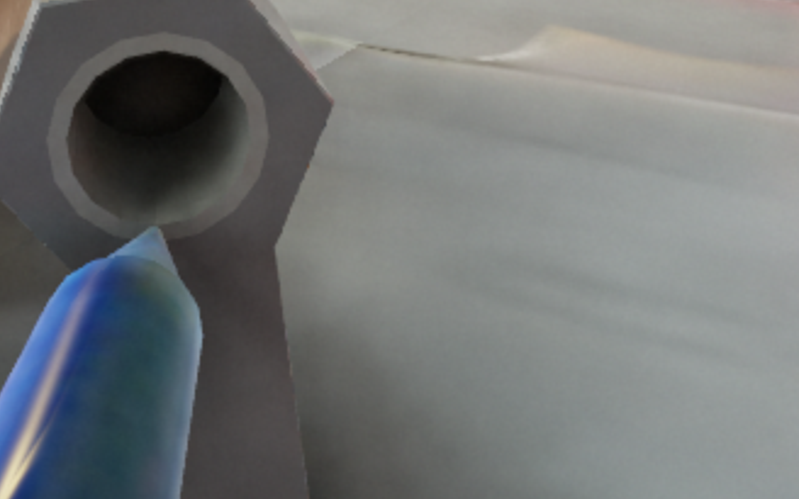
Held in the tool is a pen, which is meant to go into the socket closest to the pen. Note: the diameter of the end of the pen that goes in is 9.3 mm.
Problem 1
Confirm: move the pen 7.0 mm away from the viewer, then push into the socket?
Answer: Not yet. That move goes the wrong way. Swing the pen's back end 7 degrees to the right and 8 degrees away from the viewer, pivoting on its leading end. Move the pen 7.0 mm toward the viewer. Then push it straight in.
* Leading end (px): (154, 234)
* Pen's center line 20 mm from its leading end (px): (119, 348)
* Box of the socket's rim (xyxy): [66, 50, 251, 225]
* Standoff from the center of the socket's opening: 1.2 mm
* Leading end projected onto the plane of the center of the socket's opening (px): (153, 227)
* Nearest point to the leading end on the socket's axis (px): (160, 145)
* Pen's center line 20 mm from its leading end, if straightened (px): (167, 387)
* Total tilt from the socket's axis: 11 degrees
